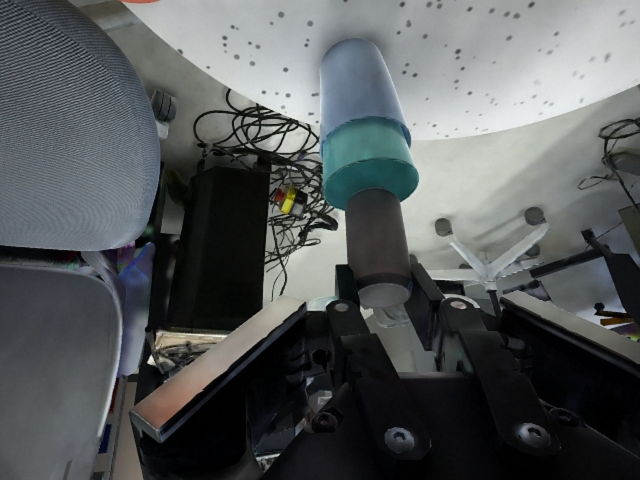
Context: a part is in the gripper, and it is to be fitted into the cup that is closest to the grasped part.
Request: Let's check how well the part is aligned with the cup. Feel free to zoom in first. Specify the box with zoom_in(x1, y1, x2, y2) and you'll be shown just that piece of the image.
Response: zoom_in(250, 90, 490, 330)
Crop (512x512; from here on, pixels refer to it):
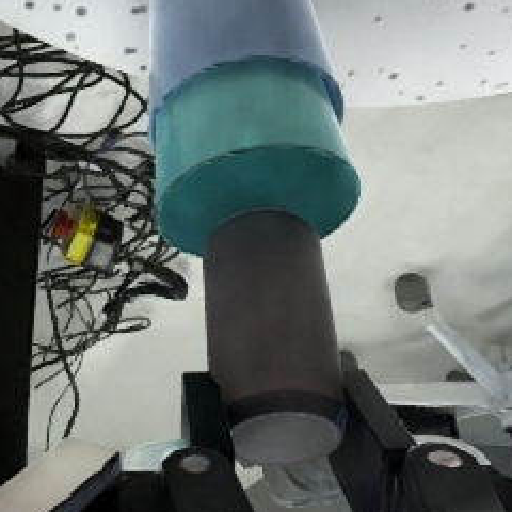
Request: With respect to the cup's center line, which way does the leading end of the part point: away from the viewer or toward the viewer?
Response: away
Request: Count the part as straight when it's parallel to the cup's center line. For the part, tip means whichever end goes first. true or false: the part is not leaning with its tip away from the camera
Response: false
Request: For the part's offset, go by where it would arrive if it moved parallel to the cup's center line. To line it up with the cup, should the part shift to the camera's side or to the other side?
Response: the camera's side
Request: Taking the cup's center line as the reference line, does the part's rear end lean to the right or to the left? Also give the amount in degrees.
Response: left, 2°
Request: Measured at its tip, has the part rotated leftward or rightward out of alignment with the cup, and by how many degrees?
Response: Rightward, 2°
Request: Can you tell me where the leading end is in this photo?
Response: (259, 239)
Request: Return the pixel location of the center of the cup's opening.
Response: (256, 209)
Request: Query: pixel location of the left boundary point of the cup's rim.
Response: (161, 227)
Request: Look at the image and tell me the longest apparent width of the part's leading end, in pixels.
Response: 105 px
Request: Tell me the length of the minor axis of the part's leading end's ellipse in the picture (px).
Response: 69 px
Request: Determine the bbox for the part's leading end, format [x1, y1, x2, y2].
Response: [207, 202, 312, 273]
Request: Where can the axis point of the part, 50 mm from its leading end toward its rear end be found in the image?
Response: (279, 424)
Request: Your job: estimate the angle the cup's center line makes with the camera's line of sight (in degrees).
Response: 56°
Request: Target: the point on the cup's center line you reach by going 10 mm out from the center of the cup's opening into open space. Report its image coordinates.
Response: (262, 245)
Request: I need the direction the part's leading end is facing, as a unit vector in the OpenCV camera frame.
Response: [0.00, -0.80, 0.60]
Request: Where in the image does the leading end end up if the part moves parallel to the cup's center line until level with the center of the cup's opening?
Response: (257, 224)
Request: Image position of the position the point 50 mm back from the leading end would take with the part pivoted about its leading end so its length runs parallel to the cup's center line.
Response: (293, 439)
